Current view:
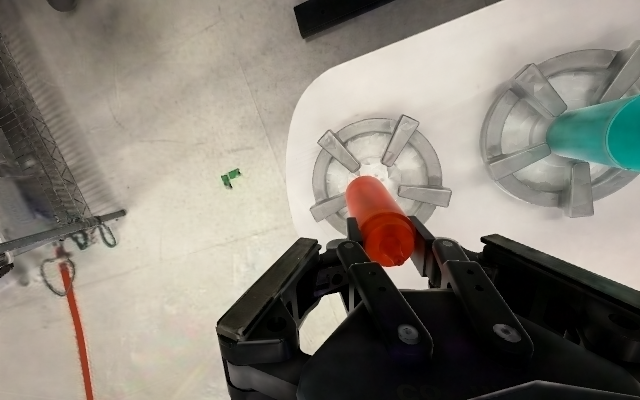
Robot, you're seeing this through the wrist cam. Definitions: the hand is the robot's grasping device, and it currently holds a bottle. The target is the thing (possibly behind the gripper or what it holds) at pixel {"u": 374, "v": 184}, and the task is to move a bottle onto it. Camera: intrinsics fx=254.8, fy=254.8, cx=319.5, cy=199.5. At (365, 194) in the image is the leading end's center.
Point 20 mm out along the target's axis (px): (374, 188)
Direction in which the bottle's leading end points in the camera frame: [0.02, -0.30, 0.95]

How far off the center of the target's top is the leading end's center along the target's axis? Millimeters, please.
Can't tell exactly from nearly end-on: about 26 to 53 mm. A side view would settle it.
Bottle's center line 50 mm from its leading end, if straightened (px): (362, 209)
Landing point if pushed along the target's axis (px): (366, 187)

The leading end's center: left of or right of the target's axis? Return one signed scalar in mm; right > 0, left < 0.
-7.7

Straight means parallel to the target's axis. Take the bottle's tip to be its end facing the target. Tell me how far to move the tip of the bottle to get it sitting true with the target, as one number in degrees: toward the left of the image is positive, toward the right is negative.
-10°

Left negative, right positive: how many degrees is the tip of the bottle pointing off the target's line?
-10°

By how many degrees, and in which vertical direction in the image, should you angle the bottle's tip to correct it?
4° down

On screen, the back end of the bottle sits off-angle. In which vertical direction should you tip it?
Up

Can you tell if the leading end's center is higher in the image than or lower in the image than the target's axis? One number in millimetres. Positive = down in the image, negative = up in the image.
3.3
